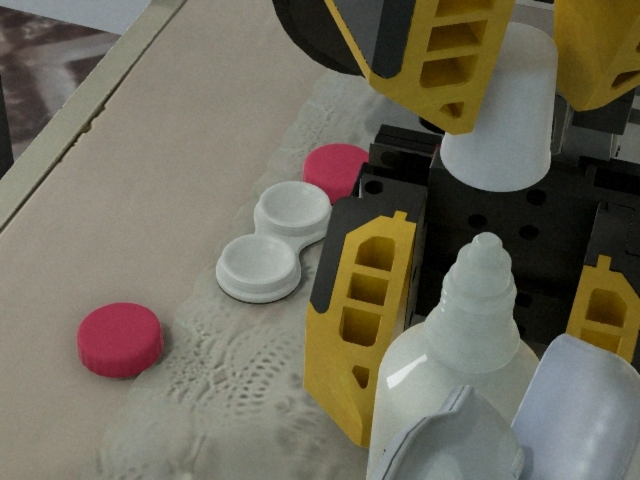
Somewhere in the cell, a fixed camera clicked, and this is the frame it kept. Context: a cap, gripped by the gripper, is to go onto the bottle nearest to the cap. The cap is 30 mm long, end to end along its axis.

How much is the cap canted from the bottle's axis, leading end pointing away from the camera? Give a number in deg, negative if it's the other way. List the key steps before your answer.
If it were straight, the cap would be seen about 52° from end-on
It's seen about 52° from end-on
Its tail end leans 52 - 52 = 0°
So: 0

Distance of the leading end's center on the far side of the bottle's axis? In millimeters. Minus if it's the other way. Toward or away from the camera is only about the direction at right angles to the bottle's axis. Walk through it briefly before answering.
Leading end at (494, 157), bottle at (488, 239)
Gap along the axis ≈ 22.1 mm
Pushed straight on, it lands at (483, 231)
Its miss has a component of 7.3 px further from the camera
Scale that way ≈ 2.78 px/mm
Offset = 7.3 / 2.78 = 2.6 mm
So: +2.6
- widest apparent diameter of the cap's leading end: 111 px
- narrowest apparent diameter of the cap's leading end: 67 px
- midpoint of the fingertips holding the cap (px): (509, 104)
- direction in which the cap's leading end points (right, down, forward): [-0.03, 0.74, 0.67]
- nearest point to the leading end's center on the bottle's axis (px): (499, 165)
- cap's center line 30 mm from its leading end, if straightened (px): (511, 45)
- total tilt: 0°
